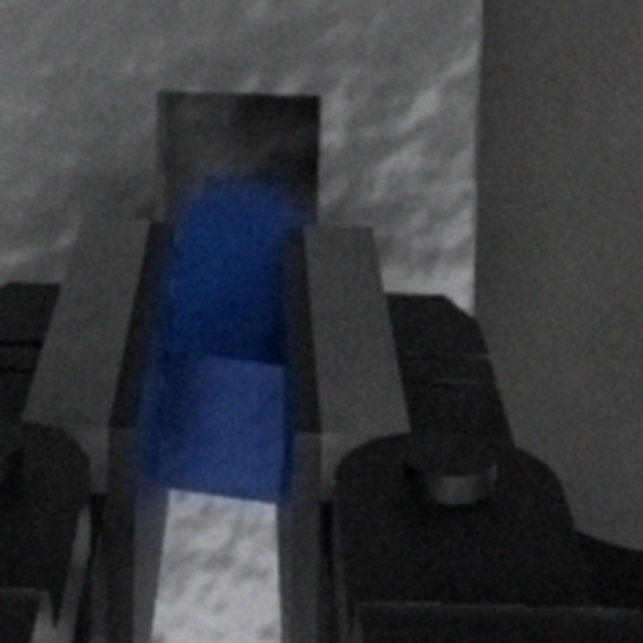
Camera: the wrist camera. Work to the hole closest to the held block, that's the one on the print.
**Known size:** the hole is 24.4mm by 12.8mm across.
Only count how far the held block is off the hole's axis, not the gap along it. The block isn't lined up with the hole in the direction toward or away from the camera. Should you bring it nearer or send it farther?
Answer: Nearer
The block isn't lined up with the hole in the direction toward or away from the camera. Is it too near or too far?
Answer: Too far
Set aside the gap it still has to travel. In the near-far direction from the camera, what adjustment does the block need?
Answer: Move it nearer the camera.
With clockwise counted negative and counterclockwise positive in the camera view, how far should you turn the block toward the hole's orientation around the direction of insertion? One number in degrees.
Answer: +7°
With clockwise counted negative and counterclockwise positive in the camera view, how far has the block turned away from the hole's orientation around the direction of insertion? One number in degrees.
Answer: -7°
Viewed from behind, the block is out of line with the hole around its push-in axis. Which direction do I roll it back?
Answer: Counterclockwise
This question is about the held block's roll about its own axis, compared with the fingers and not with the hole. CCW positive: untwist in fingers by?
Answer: +7°
